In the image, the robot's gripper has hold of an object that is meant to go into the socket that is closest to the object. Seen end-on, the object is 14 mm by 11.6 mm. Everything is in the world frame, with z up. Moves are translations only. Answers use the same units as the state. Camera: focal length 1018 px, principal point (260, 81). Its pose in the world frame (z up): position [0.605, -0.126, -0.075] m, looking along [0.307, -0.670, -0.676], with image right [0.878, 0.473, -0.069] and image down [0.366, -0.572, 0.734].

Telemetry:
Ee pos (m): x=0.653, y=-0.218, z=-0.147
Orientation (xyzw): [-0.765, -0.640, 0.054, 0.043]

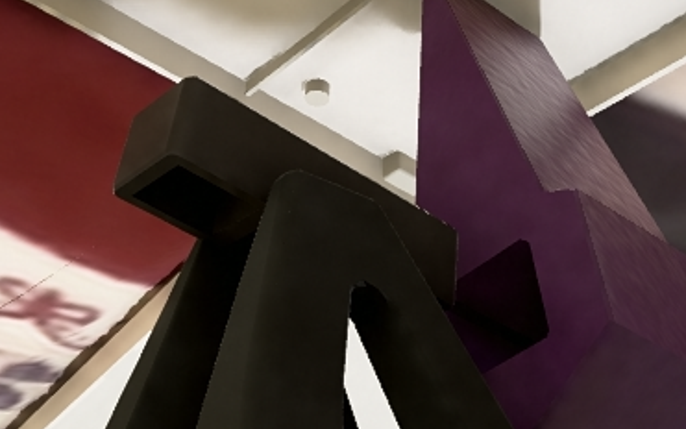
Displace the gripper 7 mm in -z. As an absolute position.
x=0.653, y=-0.218, z=-0.154
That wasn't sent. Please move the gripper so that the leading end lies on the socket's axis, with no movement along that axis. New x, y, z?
x=0.653, y=-0.215, z=-0.145
